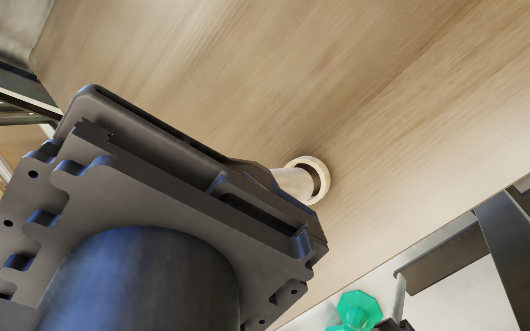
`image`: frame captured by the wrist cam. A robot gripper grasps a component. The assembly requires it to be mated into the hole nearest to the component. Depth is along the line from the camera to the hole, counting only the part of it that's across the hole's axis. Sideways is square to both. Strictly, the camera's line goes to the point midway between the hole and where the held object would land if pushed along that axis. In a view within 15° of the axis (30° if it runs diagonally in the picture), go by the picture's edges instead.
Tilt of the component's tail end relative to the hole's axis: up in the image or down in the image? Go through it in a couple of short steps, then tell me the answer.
Leading end at [296, 185]
20 mm back along its center line: [286, 187]
If it were straight, that would be at [287, 191]
The difference has a component of 3.8 px up in the image
At about 1.33 px/mm, that's 3.8 / 1.33 = 2.9 mm
Its tail end leans asin(2.9 / 20) = 8° that way, so its leading end points down in the image
So: up
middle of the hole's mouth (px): [302, 182]
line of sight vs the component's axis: 24°
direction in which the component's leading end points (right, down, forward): [0.48, -0.02, 0.88]
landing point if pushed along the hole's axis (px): [301, 182]
